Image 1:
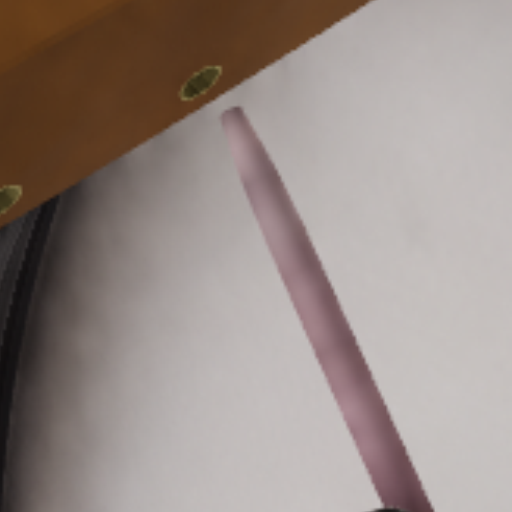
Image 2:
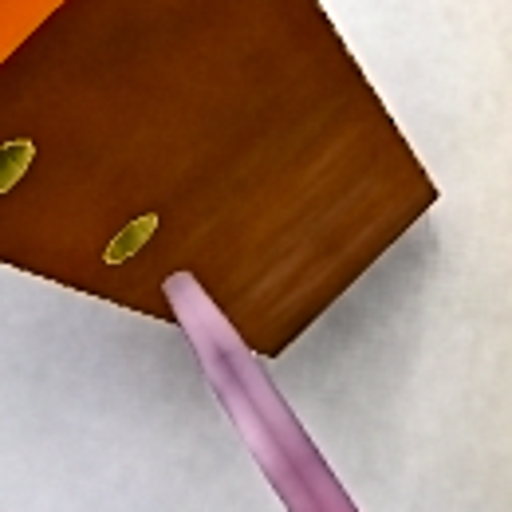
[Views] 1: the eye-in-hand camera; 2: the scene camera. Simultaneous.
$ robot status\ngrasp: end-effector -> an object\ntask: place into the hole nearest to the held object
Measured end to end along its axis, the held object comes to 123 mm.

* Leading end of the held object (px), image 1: (230, 112)
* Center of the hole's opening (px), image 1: (200, 83)
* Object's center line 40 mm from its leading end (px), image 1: (385, 458)
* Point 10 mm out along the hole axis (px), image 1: (254, 150)
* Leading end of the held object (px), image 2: (176, 281)
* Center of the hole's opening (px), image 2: (131, 239)
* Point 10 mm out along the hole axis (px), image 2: (213, 330)
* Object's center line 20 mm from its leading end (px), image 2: (307, 487)
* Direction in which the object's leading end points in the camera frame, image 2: [-0.56, -0.69, 0.46]
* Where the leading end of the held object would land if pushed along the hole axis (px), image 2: (136, 236)
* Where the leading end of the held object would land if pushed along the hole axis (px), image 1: (203, 79)
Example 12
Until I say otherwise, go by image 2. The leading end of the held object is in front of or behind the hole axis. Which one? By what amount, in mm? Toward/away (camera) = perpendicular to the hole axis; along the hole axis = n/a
0 mm
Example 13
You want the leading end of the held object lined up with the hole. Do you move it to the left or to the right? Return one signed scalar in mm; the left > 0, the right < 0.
0
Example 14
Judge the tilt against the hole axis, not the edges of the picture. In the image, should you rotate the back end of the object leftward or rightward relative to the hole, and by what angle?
Rightward, 9°
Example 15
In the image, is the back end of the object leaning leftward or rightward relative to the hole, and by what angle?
Leftward, 9°
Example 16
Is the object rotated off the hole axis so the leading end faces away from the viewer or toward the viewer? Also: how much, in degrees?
Away, 11°
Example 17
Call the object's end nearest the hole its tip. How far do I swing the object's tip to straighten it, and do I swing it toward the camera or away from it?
11°, toward the camera
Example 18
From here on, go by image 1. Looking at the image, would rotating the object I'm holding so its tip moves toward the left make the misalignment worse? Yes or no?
No
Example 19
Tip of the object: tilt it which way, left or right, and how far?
14° to the left
